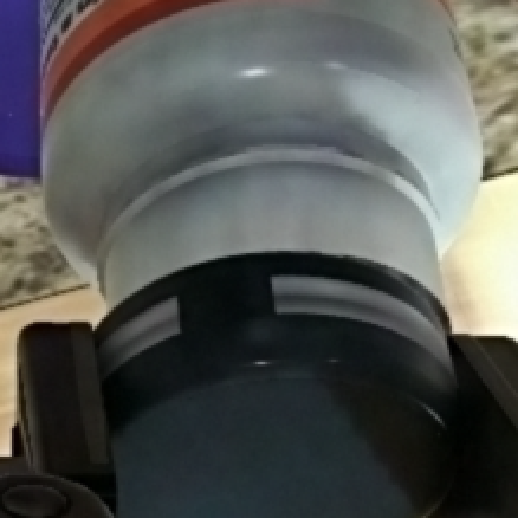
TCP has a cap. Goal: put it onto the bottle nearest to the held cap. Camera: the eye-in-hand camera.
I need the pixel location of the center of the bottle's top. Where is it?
(278, 358)
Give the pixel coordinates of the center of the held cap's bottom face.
(258, 370)
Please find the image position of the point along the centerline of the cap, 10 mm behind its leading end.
(268, 447)
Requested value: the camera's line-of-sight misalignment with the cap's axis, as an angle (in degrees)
53 deg
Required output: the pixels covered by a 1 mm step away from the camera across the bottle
5.4
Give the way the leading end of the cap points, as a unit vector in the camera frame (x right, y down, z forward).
[0.01, -0.78, 0.63]
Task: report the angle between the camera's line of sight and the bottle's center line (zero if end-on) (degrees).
55 deg
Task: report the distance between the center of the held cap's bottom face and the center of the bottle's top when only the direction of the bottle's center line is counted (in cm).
0.16 cm
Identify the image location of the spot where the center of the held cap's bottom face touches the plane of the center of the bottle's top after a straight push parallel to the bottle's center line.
(257, 358)
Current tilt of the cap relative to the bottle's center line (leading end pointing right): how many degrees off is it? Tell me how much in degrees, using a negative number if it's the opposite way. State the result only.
-1
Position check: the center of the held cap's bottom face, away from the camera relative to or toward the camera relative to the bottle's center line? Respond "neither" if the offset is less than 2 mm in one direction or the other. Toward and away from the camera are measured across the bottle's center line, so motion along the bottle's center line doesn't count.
neither
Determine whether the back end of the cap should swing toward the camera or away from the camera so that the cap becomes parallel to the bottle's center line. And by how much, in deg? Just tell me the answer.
away, 2 deg
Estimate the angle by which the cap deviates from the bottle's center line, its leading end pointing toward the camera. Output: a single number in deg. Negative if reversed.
-2
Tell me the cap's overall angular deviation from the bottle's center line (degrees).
3 deg
